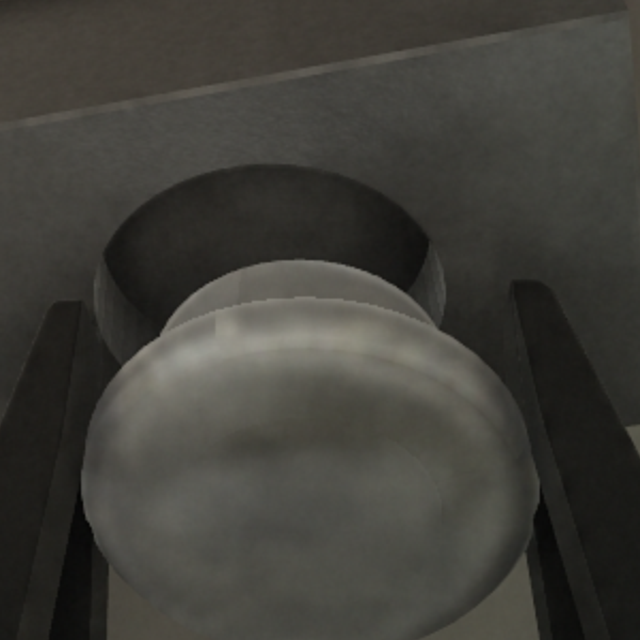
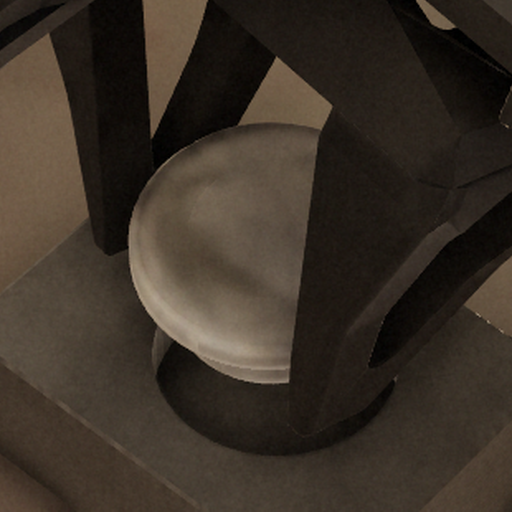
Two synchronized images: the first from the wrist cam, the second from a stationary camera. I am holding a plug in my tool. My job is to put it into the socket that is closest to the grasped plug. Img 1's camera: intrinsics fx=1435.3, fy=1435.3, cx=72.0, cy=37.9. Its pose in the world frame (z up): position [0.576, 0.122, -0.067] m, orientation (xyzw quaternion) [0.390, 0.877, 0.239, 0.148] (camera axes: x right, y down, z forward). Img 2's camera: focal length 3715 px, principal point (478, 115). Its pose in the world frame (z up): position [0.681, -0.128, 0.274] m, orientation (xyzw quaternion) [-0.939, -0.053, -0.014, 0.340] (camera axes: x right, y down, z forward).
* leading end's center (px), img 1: (299, 378)
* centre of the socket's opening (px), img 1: (267, 302)
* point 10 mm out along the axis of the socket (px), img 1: (271, 370)
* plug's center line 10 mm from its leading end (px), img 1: (303, 449)
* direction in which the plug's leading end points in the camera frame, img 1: [0.10, -0.48, 0.87]
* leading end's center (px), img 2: (273, 298)
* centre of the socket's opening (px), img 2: (276, 353)
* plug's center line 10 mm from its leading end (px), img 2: (271, 261)
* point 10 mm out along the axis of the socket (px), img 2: (277, 314)
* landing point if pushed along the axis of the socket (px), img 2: (272, 336)
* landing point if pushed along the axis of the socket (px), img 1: (293, 312)

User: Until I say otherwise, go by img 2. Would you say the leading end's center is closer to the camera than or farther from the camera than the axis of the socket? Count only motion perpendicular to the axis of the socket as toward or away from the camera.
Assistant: farther

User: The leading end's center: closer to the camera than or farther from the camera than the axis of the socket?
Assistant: farther

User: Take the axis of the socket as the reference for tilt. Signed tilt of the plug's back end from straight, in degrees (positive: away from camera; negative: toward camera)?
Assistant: -3°

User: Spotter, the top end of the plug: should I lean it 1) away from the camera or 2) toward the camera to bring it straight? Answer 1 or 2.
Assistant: 1

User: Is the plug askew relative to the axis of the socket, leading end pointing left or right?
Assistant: right

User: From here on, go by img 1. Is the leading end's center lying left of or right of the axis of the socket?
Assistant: right
